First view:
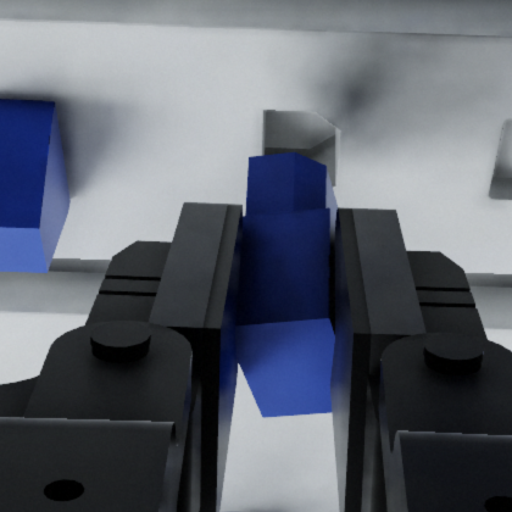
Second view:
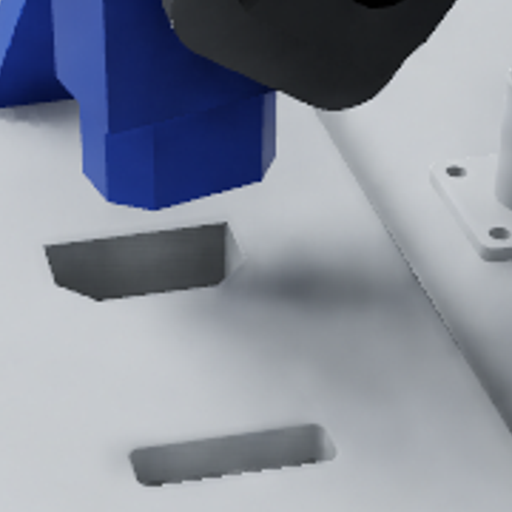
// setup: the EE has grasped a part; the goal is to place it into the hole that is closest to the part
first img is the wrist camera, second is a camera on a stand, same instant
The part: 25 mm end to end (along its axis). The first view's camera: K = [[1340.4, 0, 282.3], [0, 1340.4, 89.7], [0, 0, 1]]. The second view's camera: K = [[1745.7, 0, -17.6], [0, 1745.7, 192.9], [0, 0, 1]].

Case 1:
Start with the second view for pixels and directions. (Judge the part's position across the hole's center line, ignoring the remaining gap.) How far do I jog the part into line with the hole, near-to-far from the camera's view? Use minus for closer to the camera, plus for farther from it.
-1.1 mm

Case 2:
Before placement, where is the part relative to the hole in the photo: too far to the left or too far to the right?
It's too far to the right.

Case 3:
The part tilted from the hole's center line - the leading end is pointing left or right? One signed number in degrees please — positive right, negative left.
1
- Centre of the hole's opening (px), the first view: (300, 158)
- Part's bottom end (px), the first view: (298, 196)
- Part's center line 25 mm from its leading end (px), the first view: (294, 367)
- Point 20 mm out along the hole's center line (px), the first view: (297, 280)
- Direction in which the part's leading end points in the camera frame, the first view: [0.03, -0.74, 0.67]
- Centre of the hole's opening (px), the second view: (146, 262)
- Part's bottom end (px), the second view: (186, 172)
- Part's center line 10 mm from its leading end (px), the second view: (185, 81)
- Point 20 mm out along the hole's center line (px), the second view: (144, 84)
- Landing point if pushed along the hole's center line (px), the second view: (186, 255)
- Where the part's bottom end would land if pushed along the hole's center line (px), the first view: (299, 138)

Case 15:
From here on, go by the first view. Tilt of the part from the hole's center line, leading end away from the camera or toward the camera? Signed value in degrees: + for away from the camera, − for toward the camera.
-1

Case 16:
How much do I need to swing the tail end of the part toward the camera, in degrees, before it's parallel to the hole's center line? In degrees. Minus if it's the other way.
1
